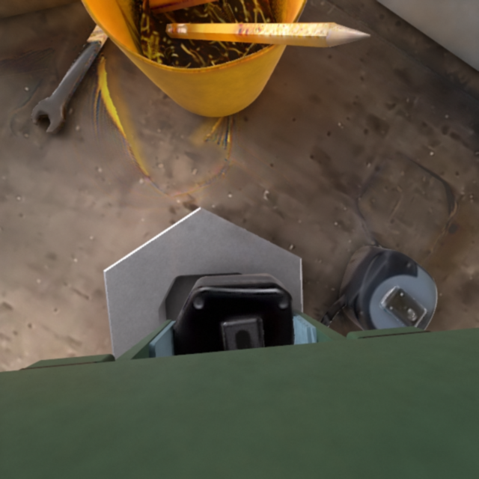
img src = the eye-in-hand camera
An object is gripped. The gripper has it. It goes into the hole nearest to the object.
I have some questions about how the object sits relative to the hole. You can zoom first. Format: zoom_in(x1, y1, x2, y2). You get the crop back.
zoom_in(90, 160, 340, 410)
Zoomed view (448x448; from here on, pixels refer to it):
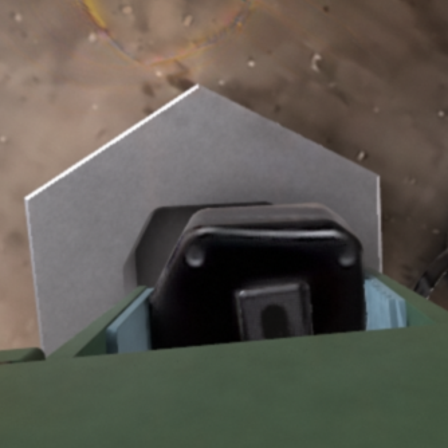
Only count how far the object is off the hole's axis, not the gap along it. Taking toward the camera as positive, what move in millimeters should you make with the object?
-5.3 mm
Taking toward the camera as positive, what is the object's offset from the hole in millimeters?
5.3 mm
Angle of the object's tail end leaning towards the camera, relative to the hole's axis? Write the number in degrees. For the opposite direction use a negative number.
0
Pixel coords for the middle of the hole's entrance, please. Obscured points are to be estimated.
(211, 285)
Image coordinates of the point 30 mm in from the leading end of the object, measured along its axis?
(260, 330)
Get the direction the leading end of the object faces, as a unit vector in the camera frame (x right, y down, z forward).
[-0.05, -0.09, 1.00]
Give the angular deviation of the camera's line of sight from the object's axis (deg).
24°
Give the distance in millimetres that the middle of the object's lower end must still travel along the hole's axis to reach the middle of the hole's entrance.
15.3 mm
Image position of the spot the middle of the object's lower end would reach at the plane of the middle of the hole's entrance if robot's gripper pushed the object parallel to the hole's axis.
(257, 275)
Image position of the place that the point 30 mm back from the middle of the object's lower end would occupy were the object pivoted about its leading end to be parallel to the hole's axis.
(260, 331)
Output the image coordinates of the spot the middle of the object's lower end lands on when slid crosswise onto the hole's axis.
(208, 301)
